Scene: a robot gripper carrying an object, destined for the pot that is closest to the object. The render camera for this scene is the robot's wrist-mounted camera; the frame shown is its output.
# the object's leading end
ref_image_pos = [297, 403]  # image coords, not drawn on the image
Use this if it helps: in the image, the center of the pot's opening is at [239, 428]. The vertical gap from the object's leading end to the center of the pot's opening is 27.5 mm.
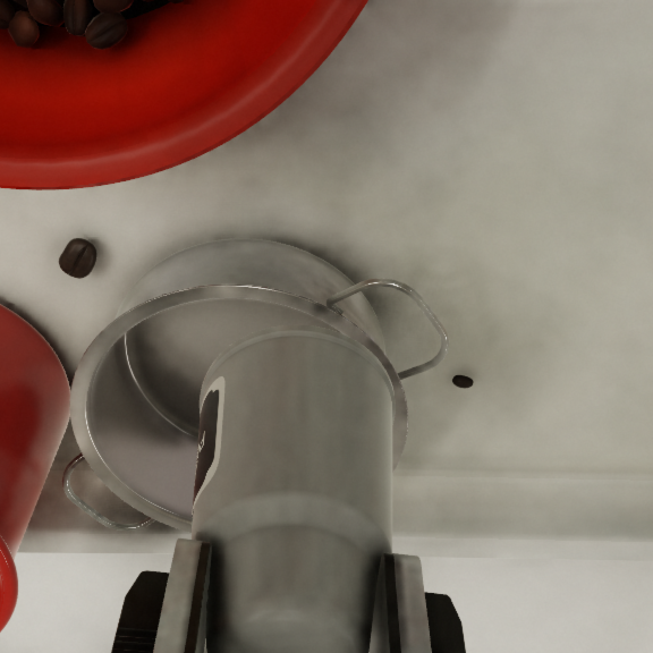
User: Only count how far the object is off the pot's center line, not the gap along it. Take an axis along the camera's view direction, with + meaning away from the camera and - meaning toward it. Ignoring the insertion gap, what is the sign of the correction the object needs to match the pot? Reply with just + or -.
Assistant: +
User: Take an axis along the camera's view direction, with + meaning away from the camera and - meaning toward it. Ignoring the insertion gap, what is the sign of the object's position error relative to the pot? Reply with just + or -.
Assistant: -
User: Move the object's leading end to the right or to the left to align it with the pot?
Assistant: left
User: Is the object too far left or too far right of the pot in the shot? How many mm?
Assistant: Right, 15 mm
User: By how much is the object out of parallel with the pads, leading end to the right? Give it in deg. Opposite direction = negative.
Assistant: 0
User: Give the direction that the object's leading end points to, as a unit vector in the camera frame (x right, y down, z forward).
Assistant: [-0.01, -0.55, 0.83]
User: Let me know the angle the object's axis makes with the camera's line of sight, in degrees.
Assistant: 39 deg
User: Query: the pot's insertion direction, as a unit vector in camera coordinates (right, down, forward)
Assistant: [0.00, -0.57, 0.82]
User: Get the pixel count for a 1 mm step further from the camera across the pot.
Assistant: 2.6
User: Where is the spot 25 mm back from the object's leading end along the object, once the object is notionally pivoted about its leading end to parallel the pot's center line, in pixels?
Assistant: [294, 477]
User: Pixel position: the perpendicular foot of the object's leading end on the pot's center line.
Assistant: [230, 497]
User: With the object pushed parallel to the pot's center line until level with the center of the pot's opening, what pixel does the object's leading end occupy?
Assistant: [300, 338]
